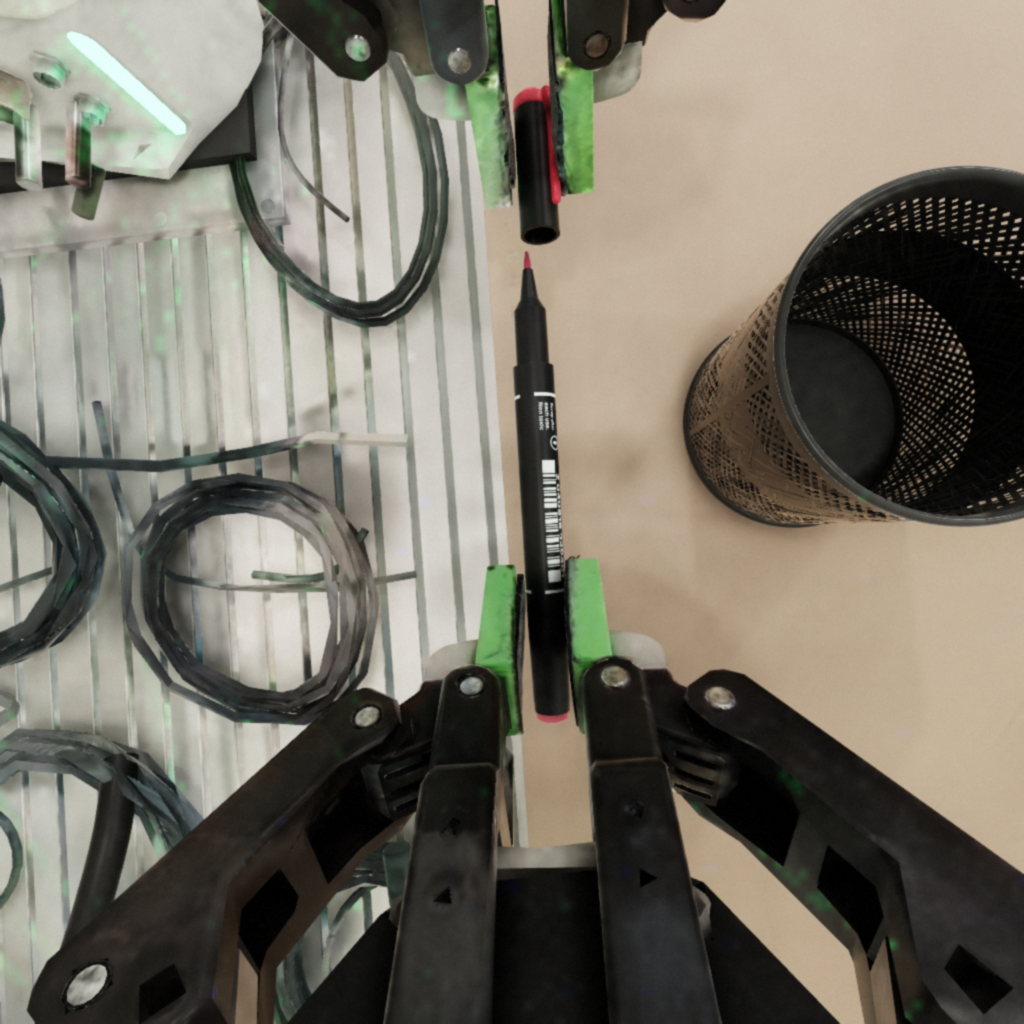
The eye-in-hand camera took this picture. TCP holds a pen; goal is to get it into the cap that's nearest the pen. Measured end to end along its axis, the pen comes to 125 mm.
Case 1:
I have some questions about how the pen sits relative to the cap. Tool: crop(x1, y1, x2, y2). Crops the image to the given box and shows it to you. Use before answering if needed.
crop(440, 190, 640, 390)
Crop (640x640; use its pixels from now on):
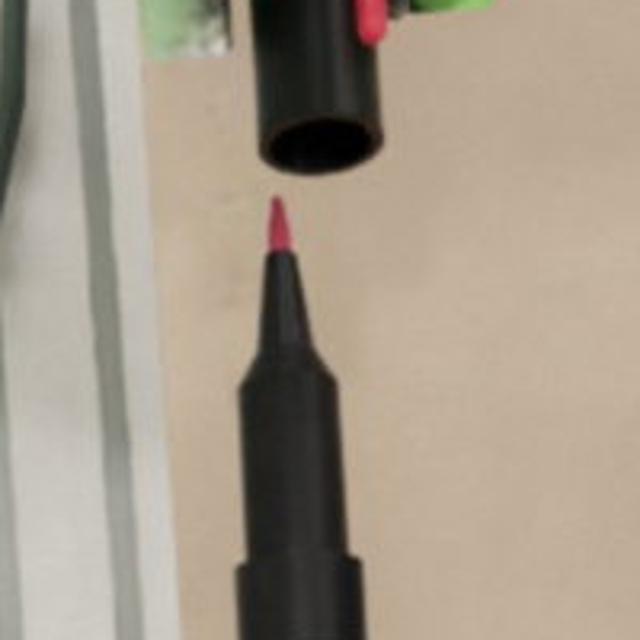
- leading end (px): (277, 196)
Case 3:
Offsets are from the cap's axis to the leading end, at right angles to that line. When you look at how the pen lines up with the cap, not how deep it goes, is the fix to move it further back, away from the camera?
Yes
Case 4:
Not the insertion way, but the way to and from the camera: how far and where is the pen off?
4 mm too close to the camera
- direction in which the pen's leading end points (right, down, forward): [-0.06, -1.00, 0.00]
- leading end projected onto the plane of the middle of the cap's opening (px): (272, 127)
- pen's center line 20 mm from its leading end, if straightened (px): (292, 434)
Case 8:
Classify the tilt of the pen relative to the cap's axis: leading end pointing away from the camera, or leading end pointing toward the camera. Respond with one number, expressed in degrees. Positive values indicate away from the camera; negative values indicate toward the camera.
-1
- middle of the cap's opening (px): (320, 145)
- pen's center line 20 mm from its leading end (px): (290, 436)
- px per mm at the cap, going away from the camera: 5.8
